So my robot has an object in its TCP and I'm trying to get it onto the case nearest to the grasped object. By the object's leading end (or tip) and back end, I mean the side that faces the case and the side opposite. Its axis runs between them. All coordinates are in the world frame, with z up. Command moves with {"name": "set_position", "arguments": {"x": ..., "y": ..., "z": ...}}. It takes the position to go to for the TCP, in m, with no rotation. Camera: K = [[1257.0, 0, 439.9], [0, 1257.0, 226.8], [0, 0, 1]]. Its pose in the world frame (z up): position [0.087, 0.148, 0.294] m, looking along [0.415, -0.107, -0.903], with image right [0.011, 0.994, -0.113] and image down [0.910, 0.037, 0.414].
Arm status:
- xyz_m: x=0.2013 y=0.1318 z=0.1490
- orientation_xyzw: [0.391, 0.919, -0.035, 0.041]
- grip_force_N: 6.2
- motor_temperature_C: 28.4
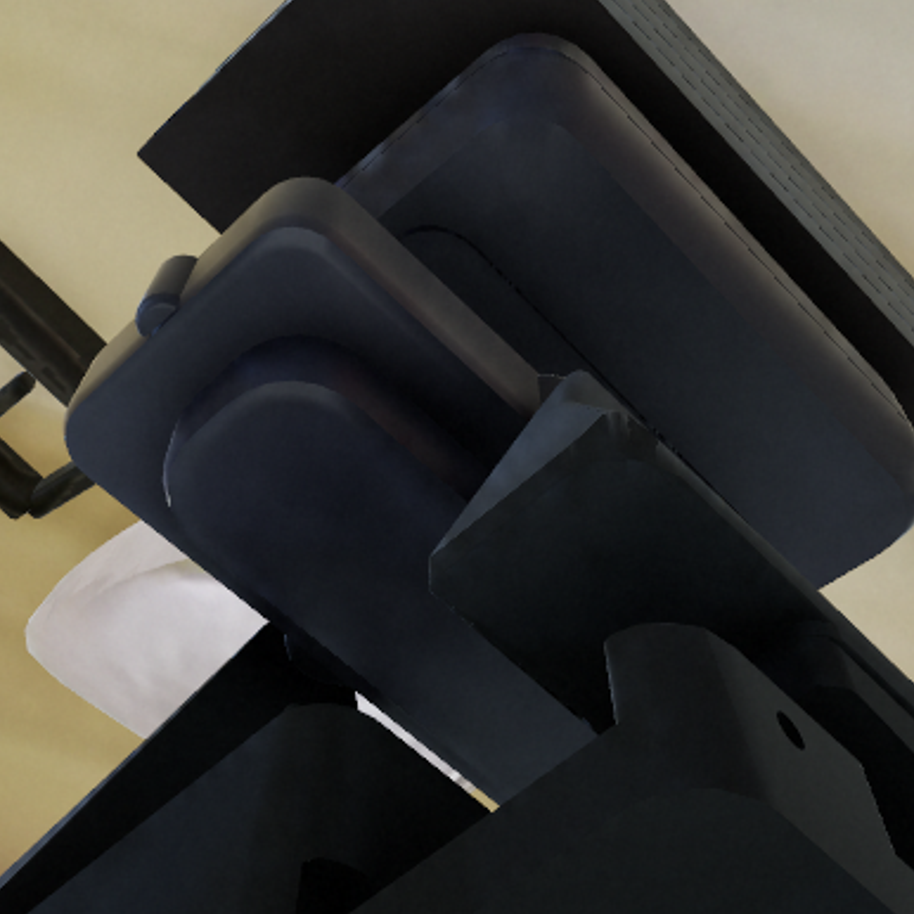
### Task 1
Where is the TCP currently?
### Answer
x=0.2013 y=0.1318 z=0.1490
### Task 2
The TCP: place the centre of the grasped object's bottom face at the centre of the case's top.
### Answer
{"name": "set_position", "arguments": {"x": 0.2135, "y": 0.1515, "z": 0.1150}}
